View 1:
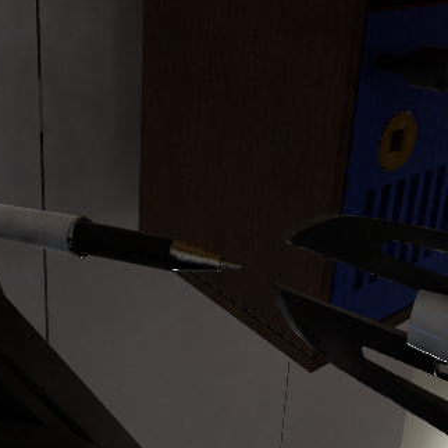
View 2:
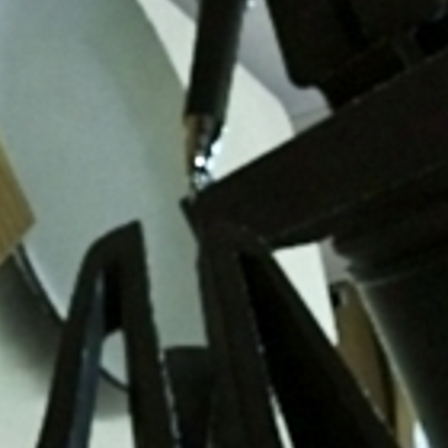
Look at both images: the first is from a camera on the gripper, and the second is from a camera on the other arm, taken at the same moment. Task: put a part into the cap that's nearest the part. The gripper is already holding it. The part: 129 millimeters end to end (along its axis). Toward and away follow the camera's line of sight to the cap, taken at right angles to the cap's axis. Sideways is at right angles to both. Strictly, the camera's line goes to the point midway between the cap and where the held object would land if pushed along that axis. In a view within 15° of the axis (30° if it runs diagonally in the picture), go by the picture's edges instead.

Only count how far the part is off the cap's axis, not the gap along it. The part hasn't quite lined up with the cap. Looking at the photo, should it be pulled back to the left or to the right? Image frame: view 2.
It should be pulled back to the left.
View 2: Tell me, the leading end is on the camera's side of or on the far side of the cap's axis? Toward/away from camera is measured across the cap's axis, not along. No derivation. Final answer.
far side
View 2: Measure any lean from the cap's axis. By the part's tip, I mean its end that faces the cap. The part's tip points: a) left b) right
a
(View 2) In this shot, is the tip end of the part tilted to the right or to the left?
It's tilted to the left.
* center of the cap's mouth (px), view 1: (416, 316)
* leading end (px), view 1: (243, 268)
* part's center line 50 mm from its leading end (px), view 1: (40, 228)
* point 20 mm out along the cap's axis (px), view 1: (273, 261)
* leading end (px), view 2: (191, 203)
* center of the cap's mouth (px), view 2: (182, 356)
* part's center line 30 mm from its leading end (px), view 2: (218, 30)
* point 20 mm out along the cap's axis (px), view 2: (173, 212)
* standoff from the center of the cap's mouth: 23.1 mm
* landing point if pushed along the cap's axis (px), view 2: (202, 363)
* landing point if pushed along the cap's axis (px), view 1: (406, 336)
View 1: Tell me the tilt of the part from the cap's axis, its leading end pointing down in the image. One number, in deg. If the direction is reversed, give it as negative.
-12
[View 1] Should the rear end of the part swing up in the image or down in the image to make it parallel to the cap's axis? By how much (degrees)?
up, 12 degrees
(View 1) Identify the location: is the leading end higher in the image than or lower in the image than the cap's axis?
lower
